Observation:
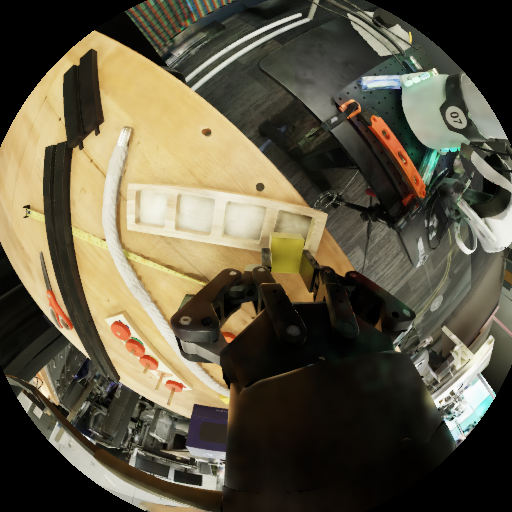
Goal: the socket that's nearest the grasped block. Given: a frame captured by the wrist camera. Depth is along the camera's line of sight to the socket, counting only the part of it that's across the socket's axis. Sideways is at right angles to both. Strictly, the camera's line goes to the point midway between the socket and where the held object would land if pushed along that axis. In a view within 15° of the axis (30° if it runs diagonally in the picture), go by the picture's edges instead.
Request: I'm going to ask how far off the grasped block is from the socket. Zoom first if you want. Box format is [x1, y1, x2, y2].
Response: [210, 170, 340, 300]
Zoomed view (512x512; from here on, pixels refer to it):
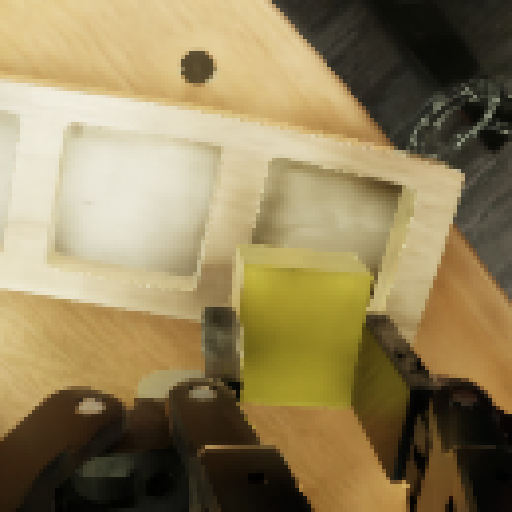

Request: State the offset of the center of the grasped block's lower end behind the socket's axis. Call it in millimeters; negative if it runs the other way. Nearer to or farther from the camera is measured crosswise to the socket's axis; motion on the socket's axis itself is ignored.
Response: 3.7

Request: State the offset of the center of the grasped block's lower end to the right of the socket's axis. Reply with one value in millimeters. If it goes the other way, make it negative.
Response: -17.1

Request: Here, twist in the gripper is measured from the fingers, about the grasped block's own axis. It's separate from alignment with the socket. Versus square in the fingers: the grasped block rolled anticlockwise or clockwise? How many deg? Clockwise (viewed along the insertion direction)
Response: clockwise, 2°
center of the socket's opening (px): [328, 243]
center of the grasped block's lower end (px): [288, 313]
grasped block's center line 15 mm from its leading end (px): [300, 337]
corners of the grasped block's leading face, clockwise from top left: [236, 243], [356, 252], [335, 379], [223, 373]
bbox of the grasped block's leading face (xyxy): [223, 243, 356, 379]
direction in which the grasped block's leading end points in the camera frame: [-0.03, -0.37, 0.93]

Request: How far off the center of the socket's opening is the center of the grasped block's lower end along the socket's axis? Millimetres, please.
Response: Unclear at this size: about 13 to 34 mm. A closer look would settle it.
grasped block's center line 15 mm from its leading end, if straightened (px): [299, 338]
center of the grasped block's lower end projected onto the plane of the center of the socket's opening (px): [278, 288]
